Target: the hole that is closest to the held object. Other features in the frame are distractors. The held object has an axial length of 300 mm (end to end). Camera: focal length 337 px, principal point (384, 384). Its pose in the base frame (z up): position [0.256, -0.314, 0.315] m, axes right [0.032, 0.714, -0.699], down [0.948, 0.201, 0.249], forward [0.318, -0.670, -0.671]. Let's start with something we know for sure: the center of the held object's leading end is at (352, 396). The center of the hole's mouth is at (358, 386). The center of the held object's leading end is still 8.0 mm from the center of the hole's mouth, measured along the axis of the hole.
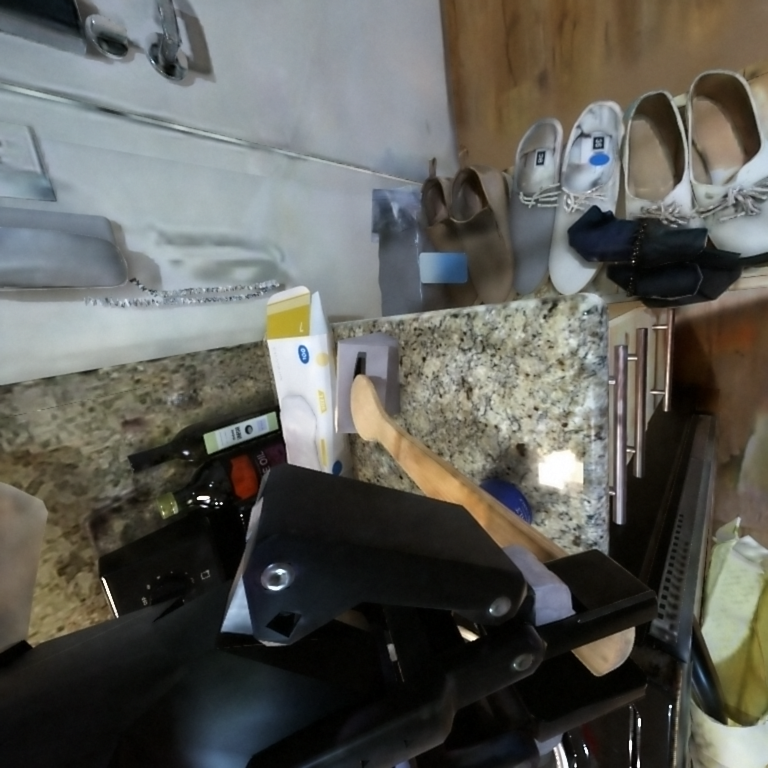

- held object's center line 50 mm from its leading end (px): (365, 409)
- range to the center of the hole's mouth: 37.7 cm
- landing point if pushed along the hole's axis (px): (351, 395)
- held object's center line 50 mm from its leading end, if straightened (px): (357, 409)
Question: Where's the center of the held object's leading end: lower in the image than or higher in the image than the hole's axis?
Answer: lower
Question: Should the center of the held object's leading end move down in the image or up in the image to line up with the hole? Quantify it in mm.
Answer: up, 10 mm
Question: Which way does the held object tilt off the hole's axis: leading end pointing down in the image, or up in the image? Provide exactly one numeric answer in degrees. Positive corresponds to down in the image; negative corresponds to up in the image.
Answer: -1
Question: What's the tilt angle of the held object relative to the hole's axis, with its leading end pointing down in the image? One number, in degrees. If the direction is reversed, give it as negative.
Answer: -1
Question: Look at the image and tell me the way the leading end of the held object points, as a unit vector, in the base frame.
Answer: [0.08, -0.90, -0.44]
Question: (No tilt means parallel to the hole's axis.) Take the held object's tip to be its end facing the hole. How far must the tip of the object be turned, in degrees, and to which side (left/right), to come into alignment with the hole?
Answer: 9 degrees, right
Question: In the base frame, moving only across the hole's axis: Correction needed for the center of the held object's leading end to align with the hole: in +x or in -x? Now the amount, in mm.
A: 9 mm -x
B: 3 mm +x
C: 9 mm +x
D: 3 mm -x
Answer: A
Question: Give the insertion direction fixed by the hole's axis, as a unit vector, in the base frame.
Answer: [0.11, -0.82, -0.57]
